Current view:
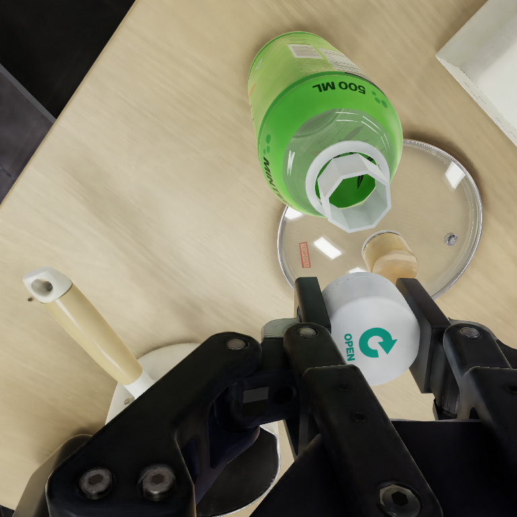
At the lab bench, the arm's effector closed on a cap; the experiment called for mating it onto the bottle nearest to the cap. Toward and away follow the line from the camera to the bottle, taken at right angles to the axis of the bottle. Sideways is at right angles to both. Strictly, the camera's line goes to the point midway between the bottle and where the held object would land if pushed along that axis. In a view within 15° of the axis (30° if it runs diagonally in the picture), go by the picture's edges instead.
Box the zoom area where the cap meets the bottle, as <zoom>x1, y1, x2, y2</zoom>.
<zoom>180, 150, 470, 440</zoom>
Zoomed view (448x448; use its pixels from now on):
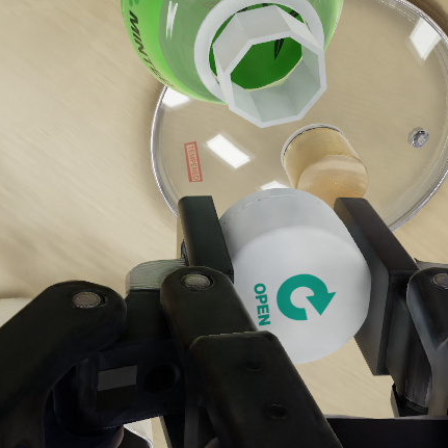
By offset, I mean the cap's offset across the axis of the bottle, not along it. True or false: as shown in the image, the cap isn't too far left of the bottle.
False
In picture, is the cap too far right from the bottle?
No
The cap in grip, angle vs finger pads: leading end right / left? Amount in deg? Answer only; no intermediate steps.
0°
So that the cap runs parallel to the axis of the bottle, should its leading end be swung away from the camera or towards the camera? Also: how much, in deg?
towards, 13°
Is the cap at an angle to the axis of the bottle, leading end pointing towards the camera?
no
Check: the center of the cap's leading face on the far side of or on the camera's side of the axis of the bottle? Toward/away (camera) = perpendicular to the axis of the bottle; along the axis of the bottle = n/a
far side
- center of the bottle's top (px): (276, 81)
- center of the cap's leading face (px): (276, 251)
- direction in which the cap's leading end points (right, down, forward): [0.01, -0.32, 0.95]
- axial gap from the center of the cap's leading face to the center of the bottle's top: 29.1 mm
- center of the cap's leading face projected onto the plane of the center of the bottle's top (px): (250, 179)
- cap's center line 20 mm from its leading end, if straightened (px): (299, 315)
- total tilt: 13°
